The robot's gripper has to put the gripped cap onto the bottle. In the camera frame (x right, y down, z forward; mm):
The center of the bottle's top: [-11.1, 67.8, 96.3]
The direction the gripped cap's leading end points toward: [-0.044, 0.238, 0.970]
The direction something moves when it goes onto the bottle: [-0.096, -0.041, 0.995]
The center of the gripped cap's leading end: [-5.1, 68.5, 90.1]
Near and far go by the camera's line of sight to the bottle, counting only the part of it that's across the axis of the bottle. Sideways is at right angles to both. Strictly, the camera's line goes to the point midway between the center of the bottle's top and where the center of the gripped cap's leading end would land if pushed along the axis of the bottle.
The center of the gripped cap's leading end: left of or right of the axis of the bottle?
right
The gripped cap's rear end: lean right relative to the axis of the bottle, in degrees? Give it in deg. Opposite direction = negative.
-3
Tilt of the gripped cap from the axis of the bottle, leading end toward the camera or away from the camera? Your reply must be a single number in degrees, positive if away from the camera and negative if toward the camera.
16
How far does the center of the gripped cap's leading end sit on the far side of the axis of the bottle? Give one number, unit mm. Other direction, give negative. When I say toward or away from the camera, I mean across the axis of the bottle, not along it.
0.4
